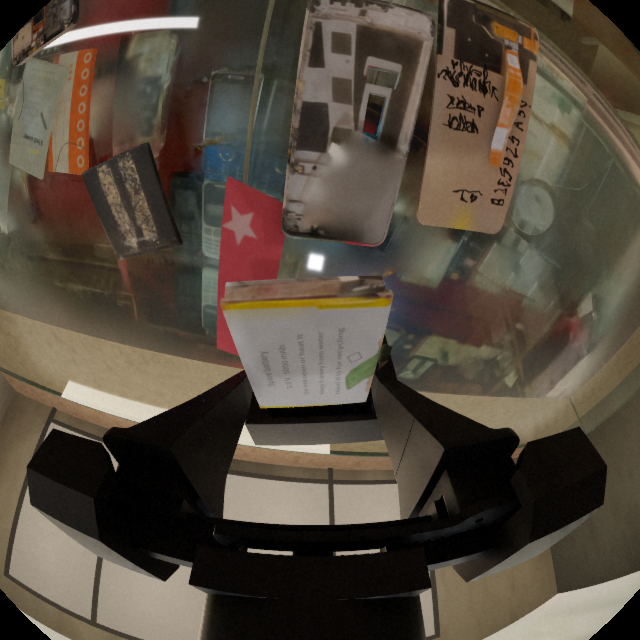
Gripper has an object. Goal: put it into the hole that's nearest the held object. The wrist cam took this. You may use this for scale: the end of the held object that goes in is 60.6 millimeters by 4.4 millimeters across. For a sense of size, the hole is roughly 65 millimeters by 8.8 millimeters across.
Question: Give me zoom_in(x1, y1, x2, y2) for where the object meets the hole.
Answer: zoom_in(180, 170, 440, 430)
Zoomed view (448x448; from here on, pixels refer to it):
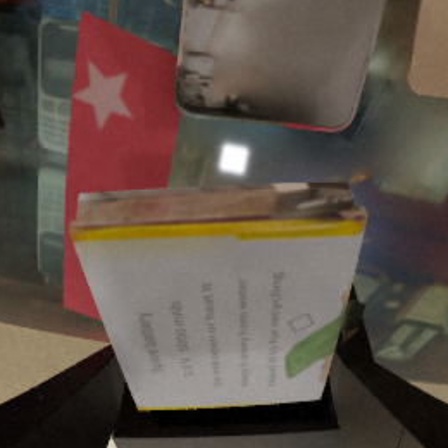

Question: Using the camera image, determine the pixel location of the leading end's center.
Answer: [229, 402]

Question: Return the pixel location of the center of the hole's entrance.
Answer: [242, 413]

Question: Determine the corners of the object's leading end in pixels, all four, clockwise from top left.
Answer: [141, 400], [316, 390], [318, 402], [140, 411]

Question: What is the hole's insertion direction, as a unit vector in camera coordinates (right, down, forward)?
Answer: [0.00, 0.73, 0.68]

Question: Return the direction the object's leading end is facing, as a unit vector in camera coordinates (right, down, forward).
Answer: [0.01, 0.68, 0.74]

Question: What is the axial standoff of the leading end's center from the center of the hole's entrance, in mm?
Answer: 13

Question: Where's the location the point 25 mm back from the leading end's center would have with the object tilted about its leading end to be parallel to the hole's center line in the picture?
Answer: [227, 359]

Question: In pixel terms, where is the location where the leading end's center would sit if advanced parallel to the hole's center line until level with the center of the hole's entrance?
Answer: [230, 421]

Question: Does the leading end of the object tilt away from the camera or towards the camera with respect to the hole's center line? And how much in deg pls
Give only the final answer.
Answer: 5 degrees away

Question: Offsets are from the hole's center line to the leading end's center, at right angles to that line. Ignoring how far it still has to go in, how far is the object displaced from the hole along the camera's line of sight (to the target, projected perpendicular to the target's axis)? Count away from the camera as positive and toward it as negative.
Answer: -3 mm

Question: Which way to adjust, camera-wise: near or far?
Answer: Far.

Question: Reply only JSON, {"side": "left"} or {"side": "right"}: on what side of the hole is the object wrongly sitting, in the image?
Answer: {"side": "left"}

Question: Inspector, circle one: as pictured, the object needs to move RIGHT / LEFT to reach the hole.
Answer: Right

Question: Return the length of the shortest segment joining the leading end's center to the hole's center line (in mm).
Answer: 6
